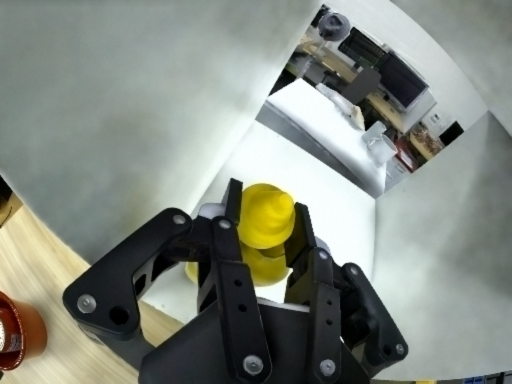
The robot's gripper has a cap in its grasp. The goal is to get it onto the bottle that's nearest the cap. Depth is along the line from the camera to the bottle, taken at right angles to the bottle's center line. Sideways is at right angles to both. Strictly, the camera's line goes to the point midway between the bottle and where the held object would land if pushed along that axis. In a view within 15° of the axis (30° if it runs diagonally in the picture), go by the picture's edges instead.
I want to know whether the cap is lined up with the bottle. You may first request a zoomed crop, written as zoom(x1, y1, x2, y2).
zoom(160, 140, 310, 290)
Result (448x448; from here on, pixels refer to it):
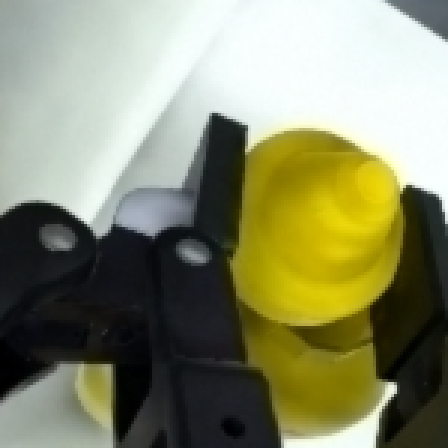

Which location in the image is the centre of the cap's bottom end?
(299, 233)

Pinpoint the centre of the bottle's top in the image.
(332, 284)

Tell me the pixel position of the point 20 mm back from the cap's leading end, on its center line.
(338, 207)

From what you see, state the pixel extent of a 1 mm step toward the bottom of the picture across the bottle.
4.4

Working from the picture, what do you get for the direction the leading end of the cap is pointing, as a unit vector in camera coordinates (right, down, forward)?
[-0.34, 0.34, 0.88]

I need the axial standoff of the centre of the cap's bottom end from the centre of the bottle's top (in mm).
12 mm

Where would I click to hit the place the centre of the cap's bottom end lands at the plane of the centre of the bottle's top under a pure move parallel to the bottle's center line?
(278, 255)

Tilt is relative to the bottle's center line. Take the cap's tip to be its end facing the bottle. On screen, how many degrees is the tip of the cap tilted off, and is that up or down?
6°, up

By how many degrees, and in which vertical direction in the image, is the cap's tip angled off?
6° up

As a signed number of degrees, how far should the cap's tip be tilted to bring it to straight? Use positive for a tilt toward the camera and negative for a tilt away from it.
+9°

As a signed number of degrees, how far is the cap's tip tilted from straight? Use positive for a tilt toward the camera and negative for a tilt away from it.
-9°

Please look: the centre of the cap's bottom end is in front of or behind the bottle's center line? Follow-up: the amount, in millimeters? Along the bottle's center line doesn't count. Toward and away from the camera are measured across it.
in front, 6 mm

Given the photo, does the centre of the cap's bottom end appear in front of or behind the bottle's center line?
in front

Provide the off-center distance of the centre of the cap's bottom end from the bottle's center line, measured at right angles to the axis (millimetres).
14 mm
